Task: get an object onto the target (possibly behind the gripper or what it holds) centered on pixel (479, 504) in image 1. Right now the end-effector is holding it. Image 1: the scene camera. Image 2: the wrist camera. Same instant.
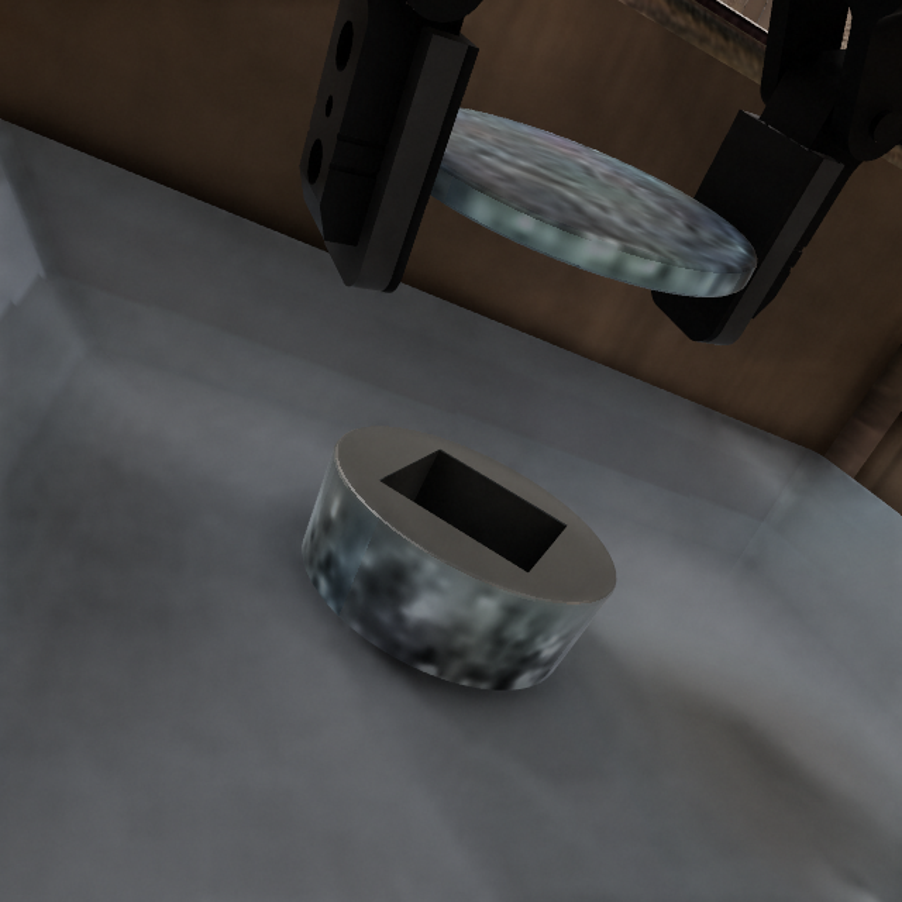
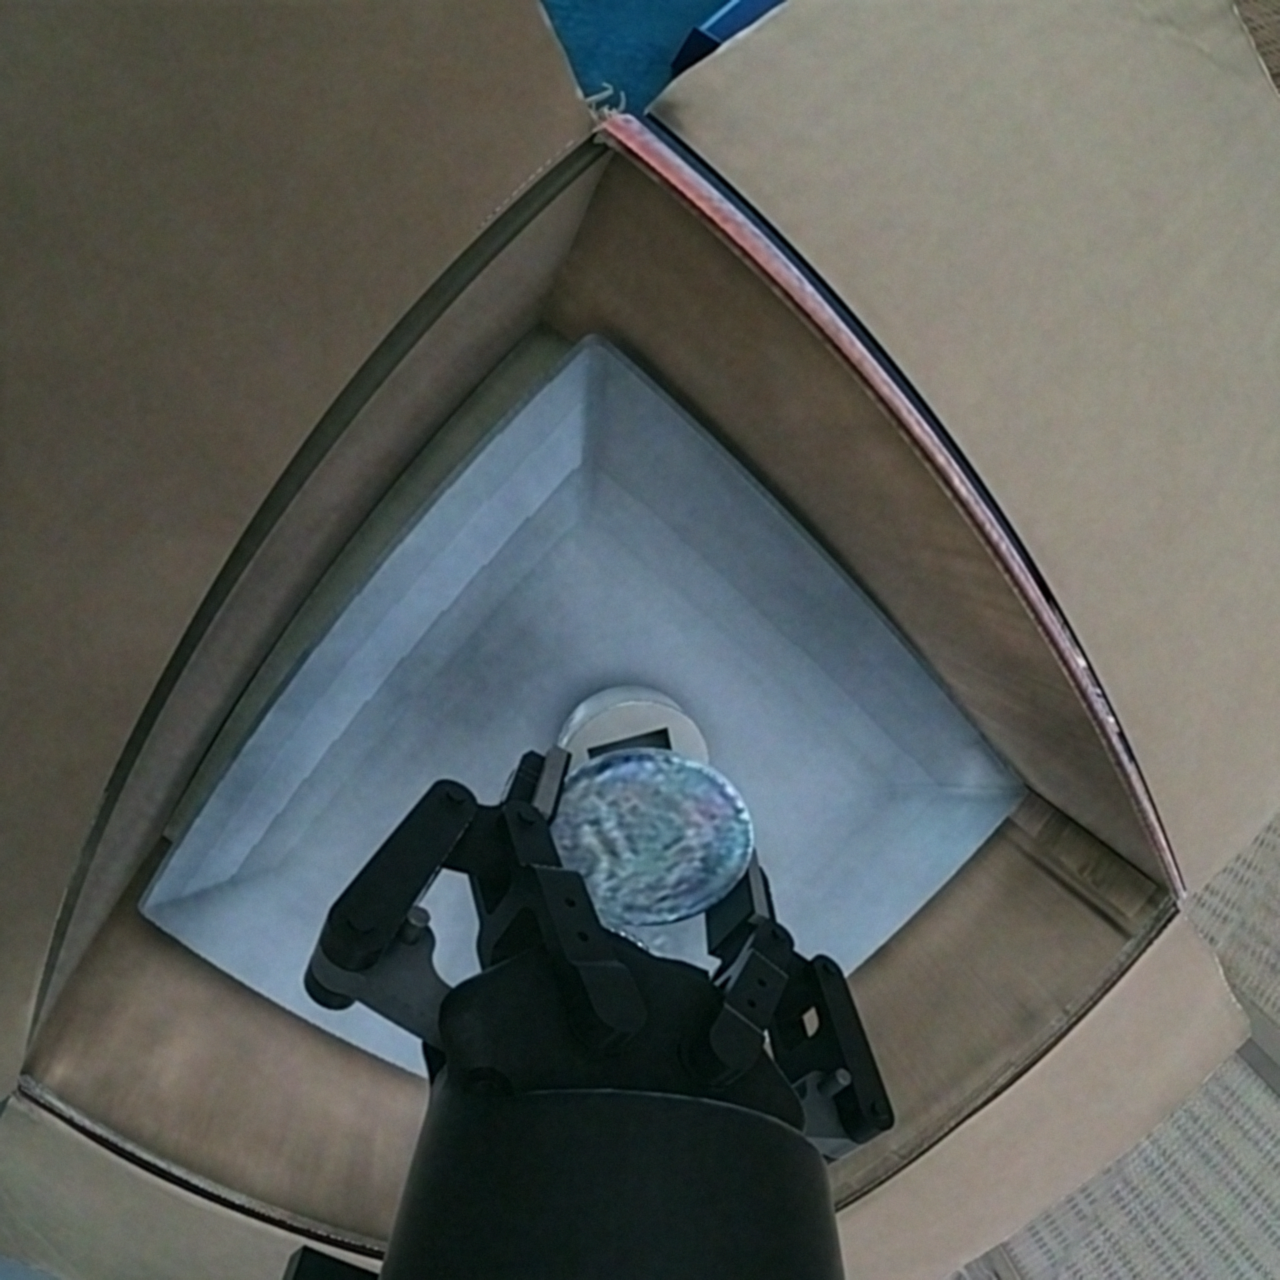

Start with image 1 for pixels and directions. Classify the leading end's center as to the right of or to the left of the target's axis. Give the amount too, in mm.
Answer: Left, 10.6 mm
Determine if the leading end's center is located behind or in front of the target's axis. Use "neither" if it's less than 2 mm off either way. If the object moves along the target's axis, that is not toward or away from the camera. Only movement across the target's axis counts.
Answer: In front
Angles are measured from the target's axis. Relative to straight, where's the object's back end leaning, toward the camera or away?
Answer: It's leaning toward the camera.
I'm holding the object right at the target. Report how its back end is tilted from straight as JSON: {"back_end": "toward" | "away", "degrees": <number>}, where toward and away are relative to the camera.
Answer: {"back_end": "toward", "degrees": 12.0}
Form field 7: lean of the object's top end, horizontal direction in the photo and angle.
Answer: Left, 3.5°
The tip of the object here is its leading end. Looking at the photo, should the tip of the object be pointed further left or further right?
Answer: It should be pointed further left.
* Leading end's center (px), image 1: (566, 205)
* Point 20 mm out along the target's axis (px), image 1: (526, 416)
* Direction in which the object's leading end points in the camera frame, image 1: [-0.32, 0.80, 0.51]
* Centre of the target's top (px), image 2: (635, 773)
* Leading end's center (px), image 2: (645, 840)
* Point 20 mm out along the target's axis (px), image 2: (646, 799)
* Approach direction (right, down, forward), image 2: [-0.20, -0.28, 0.94]
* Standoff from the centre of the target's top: 57.0 mm
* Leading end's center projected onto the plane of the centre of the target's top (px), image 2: (613, 757)
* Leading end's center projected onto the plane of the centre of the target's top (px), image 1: (426, 487)
